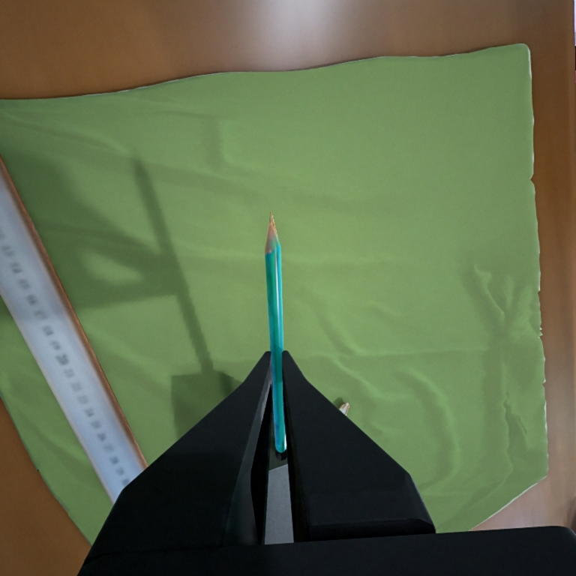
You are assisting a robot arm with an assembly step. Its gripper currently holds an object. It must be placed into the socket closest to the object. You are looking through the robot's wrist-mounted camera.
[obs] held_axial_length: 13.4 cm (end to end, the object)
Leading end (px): (280, 446)
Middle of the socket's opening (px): (281, 453)
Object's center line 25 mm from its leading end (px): (279, 416)
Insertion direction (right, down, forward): [0.02, 0.99, 0.14]
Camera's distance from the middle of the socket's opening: 16.4 cm
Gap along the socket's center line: 3 mm
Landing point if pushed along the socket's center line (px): (280, 451)
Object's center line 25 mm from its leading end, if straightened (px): (279, 408)
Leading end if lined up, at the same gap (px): (281, 449)

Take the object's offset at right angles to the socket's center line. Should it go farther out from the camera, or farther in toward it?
Farther in toward the camera, 2 mm.

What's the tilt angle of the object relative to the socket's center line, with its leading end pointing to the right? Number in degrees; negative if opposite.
+1

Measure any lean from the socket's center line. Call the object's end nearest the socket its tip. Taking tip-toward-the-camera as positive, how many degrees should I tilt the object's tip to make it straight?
13 degrees

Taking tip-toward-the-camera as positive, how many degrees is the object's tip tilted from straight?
-13 degrees
